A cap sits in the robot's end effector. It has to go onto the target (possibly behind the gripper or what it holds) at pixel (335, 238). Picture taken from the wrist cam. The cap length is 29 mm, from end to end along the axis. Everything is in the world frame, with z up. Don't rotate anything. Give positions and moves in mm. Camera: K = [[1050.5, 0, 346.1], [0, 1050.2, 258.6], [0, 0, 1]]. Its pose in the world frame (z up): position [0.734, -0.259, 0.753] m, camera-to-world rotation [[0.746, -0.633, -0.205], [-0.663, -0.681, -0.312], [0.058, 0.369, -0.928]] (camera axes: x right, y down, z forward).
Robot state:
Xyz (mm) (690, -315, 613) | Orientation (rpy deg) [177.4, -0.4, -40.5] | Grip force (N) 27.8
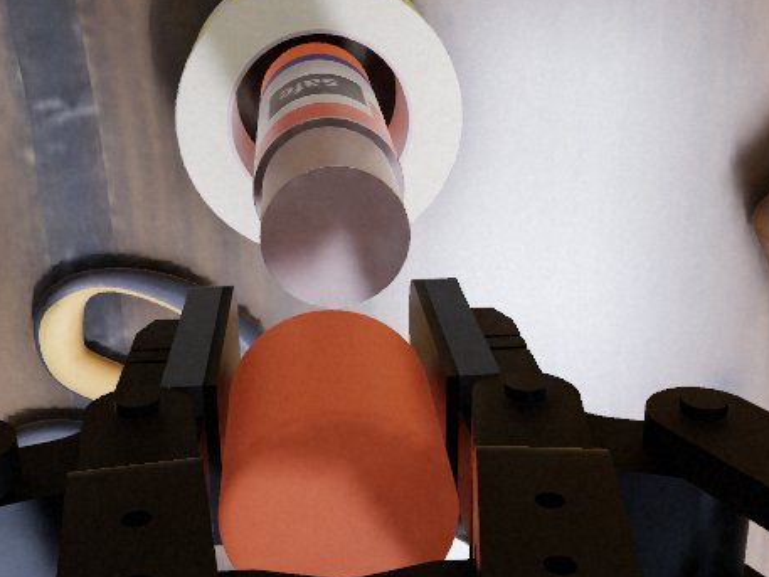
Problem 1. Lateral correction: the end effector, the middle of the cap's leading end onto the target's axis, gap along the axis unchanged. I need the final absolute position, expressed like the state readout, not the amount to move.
(700, -307, 613)
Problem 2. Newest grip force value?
27.8 N
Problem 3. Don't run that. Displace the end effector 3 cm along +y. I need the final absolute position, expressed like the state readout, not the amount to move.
(690, -285, 613)
